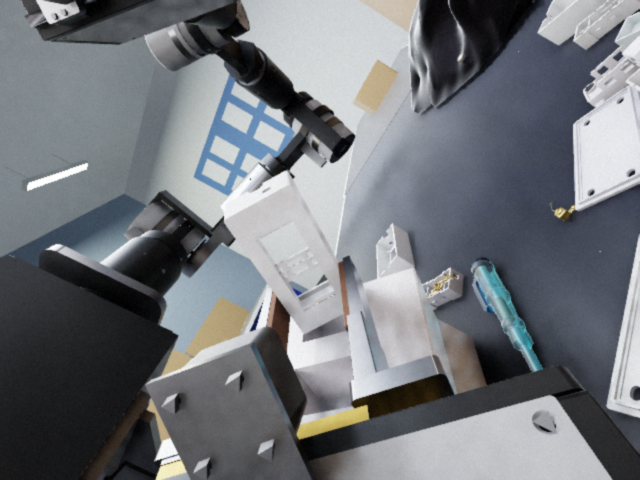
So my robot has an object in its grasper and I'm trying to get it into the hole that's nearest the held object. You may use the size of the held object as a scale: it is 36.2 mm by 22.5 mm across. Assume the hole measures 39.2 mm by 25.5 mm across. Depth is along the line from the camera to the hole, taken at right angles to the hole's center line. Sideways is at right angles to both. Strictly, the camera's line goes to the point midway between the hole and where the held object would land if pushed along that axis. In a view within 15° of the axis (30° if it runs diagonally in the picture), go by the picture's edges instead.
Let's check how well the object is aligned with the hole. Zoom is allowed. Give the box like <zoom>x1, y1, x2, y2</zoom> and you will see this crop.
<zoom>210, 160, 420, 370</zoom>
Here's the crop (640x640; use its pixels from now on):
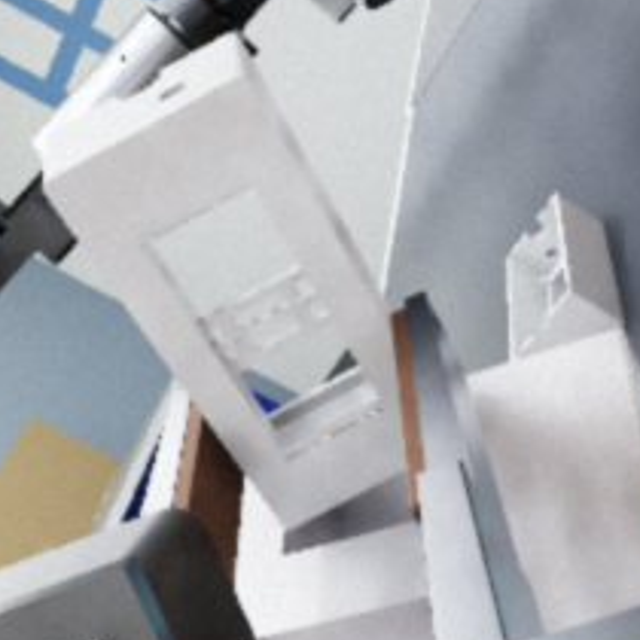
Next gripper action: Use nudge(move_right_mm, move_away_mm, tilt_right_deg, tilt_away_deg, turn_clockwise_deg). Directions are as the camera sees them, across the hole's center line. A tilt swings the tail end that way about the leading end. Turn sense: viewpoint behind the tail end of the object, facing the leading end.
nudge(0.2, -4.6, -1, 1, 18)
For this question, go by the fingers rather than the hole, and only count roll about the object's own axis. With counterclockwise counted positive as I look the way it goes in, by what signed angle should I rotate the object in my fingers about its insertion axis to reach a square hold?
-11°
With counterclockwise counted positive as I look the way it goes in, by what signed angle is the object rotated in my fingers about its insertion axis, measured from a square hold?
11°
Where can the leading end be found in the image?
[358, 452]
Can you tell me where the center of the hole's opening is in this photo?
[376, 478]
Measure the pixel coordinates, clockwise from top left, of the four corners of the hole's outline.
[293, 457], [473, 402], [476, 504], [274, 558]
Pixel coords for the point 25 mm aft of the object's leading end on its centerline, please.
[297, 355]
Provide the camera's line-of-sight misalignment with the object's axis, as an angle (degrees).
52°
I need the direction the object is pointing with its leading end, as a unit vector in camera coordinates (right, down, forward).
[0.44, 0.78, 0.45]
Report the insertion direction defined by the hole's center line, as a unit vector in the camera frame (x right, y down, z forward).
[0.45, 0.77, 0.44]
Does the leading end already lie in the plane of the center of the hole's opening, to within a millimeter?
no
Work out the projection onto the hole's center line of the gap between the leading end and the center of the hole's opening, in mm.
3.9 mm
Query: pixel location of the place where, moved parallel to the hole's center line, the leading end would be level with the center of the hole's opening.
[367, 466]
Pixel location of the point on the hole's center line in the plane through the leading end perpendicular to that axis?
[367, 464]
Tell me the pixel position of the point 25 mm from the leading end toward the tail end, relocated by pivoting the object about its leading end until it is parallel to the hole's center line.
[295, 355]
